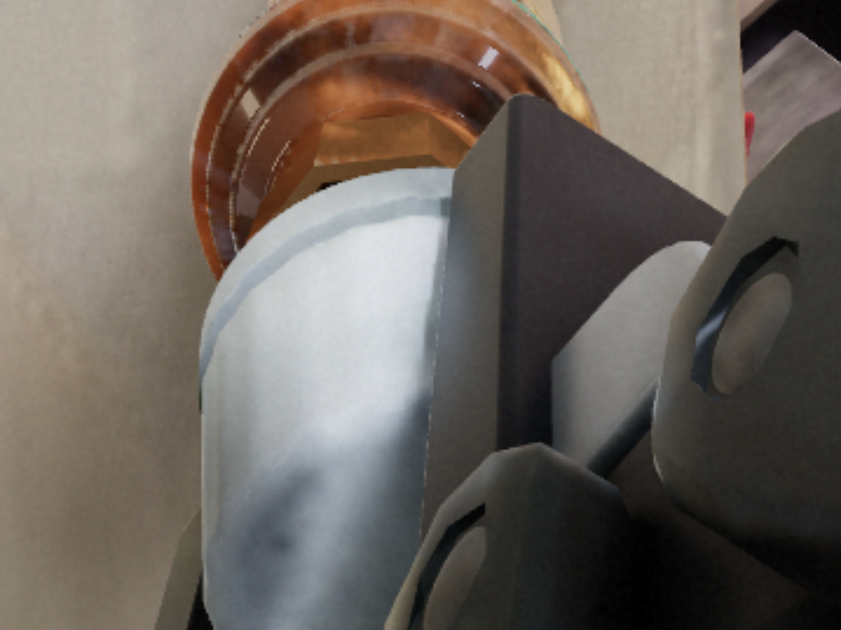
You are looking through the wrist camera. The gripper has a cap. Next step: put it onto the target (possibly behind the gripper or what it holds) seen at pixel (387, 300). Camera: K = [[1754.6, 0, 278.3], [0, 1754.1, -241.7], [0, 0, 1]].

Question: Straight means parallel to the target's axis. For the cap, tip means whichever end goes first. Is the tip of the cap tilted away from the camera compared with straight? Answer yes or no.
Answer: no
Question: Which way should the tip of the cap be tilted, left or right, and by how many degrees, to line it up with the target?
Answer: Right, 5 degrees
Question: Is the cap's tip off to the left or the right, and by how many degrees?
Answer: The left, 5°
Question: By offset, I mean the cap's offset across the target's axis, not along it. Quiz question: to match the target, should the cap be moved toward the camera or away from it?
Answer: Away from it
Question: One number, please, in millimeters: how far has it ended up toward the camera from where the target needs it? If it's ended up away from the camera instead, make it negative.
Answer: +4 mm
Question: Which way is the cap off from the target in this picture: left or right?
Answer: right
